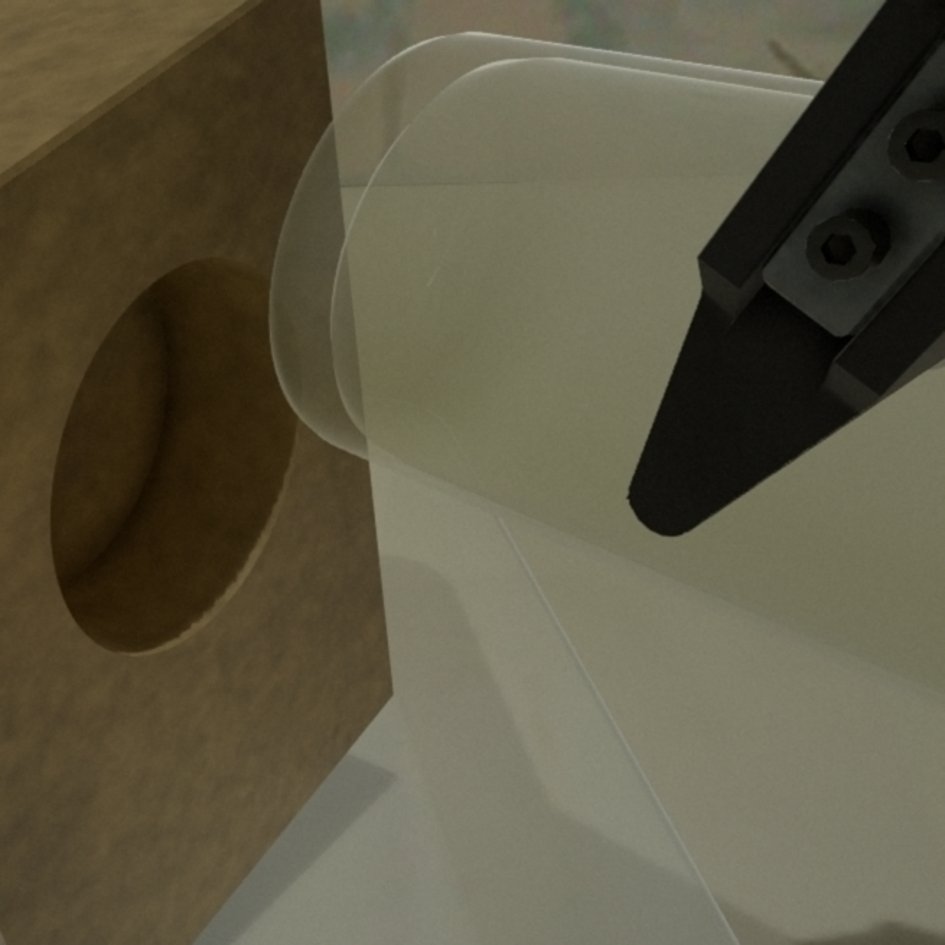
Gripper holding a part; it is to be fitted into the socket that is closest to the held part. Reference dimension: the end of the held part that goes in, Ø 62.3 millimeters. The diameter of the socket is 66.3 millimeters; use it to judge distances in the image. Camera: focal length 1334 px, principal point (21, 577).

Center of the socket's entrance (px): (188, 463)
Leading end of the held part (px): (399, 247)
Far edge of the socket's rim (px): (291, 473)
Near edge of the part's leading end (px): (281, 203)
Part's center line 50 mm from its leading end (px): (715, 339)
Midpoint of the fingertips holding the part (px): (778, 446)
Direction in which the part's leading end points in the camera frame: [-0.61, -0.40, 0.69]
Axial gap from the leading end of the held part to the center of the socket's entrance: 22.1 mm
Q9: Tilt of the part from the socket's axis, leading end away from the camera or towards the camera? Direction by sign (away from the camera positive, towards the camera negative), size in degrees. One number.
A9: 7
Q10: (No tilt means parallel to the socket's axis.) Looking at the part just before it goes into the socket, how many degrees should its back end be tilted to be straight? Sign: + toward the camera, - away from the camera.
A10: -7°
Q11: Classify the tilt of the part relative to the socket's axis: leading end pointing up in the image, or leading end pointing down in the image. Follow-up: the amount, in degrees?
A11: Up, 7 degrees
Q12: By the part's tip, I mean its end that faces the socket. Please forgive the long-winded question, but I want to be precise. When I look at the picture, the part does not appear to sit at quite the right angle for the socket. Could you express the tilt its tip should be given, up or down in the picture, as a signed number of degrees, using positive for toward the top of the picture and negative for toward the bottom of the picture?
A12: -7°
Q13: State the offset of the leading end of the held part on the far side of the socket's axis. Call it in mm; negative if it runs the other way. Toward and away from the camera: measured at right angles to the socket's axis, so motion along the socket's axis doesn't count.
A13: 9.5
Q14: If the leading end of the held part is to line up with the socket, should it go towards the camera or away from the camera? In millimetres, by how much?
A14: Towards, 9.5 mm
